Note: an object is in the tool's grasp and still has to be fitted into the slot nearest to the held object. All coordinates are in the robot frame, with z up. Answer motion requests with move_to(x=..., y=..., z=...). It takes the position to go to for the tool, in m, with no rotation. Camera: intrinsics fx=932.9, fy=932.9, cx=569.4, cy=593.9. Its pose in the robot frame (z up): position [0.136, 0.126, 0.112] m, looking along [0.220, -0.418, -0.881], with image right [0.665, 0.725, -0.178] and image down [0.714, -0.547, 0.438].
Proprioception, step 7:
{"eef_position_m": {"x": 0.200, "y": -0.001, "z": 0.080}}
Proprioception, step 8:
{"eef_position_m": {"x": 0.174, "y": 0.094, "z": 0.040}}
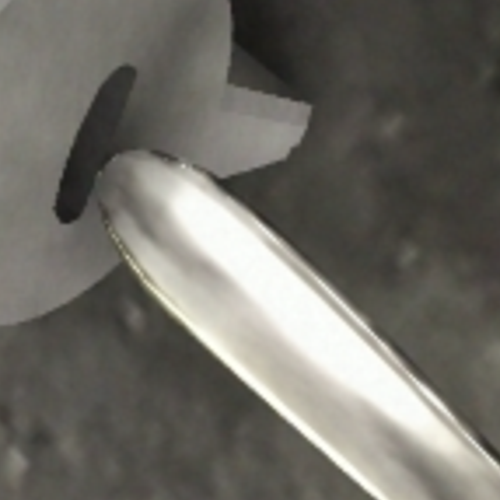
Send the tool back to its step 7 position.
move_to(x=0.200, y=-0.001, z=0.080)
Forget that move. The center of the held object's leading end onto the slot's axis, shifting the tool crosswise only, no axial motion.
move_to(x=0.174, y=0.095, z=0.042)
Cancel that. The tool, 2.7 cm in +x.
move_to(x=0.201, y=0.094, z=0.040)
